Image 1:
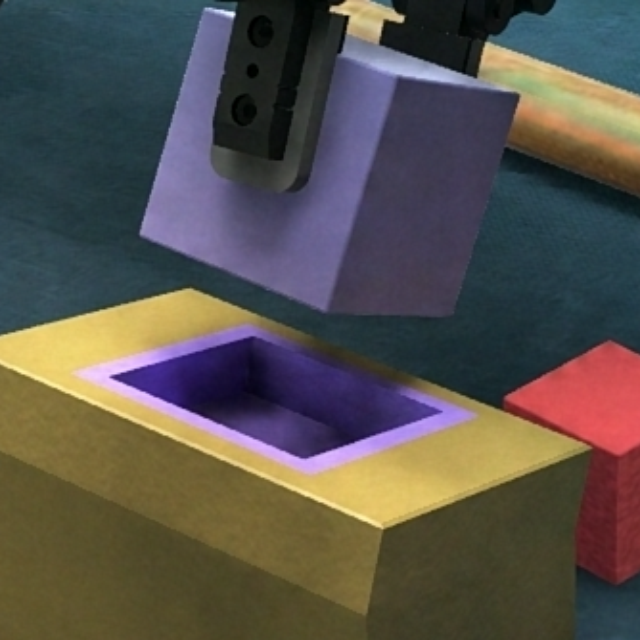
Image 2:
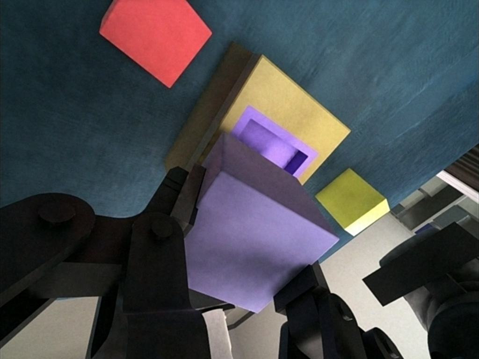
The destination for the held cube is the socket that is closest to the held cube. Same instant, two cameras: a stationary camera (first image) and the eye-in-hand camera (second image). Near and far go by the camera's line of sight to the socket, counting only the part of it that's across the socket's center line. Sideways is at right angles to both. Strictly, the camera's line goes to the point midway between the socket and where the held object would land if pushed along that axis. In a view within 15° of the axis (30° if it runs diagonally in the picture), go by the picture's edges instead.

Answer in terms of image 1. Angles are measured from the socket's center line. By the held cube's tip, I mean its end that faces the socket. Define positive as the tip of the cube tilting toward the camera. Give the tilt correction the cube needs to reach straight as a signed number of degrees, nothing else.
-8
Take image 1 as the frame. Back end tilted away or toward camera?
away
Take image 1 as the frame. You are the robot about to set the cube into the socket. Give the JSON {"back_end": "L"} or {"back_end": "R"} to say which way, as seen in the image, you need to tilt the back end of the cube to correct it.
{"back_end": "L"}
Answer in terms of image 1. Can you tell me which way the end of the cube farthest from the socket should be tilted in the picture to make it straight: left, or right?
Left
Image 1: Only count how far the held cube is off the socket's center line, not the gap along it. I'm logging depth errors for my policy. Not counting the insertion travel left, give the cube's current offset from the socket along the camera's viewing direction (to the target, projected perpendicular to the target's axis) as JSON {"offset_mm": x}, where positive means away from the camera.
{"offset_mm": 19}
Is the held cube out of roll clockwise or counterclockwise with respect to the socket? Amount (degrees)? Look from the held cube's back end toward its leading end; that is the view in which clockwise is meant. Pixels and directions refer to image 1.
1° clockwise
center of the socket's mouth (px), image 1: (277, 394)
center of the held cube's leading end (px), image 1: (296, 277)
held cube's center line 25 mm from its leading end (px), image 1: (330, 165)
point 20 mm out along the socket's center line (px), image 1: (293, 304)
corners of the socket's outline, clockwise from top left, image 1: (107, 376), (253, 335), (444, 411), (303, 459)
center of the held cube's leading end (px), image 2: (237, 189)
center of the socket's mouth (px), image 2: (258, 169)
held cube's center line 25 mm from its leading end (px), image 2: (239, 215)
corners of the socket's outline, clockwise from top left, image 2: (250, 118), (308, 156), (264, 208), (206, 183)
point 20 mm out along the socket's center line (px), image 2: (267, 186)
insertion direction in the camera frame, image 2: [-0.19, -0.53, 0.82]
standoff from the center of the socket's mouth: 20 mm
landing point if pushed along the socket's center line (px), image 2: (231, 172)
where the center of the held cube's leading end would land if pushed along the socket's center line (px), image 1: (281, 365)
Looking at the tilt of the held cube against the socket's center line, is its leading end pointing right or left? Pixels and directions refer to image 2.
right
